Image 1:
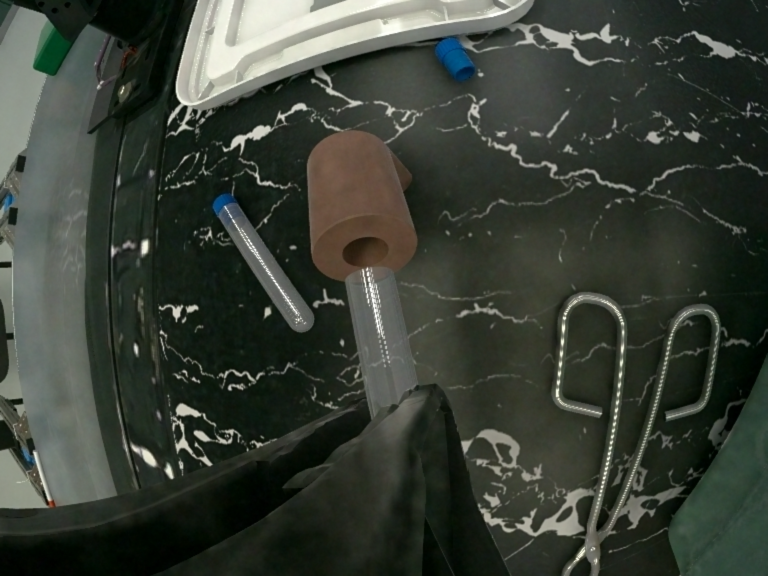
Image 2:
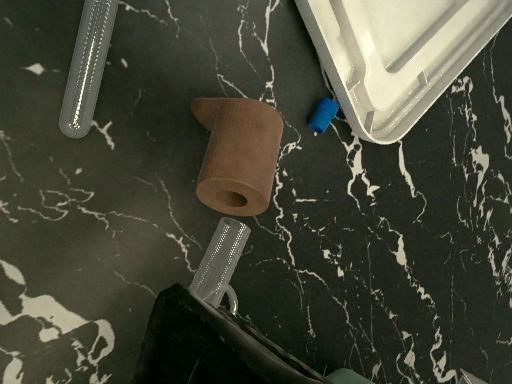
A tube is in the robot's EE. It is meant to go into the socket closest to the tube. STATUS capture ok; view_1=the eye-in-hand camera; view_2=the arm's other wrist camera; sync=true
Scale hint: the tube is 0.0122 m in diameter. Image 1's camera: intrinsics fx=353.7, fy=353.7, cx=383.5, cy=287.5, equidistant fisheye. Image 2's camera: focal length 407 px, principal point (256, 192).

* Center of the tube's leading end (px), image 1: (369, 277)
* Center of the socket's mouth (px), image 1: (365, 252)
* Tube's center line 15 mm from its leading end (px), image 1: (381, 335)
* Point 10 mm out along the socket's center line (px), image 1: (371, 282)
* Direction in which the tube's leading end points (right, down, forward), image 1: [-0.20, -0.92, 0.33]
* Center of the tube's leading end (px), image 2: (235, 225)
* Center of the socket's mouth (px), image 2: (231, 199)
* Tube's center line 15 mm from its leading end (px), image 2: (219, 261)
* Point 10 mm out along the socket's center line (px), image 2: (226, 221)
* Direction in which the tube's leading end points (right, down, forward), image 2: [0.37, -0.85, 0.37]
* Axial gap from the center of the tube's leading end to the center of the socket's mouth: 11 mm
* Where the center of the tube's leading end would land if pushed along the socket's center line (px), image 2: (241, 198)
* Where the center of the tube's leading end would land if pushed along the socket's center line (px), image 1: (362, 242)
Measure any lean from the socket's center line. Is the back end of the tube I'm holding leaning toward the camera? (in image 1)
No.
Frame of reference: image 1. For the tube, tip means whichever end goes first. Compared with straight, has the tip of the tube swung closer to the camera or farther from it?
closer
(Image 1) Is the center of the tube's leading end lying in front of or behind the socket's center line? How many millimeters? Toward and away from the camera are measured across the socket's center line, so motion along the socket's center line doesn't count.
In front, 4 mm
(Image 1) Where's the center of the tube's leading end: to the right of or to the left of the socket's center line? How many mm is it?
0 mm
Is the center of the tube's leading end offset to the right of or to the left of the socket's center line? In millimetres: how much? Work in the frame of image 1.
0 mm
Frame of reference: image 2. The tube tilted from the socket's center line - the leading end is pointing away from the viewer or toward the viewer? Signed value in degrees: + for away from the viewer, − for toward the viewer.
-7
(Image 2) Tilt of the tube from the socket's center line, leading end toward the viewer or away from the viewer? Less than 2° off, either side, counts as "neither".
Toward
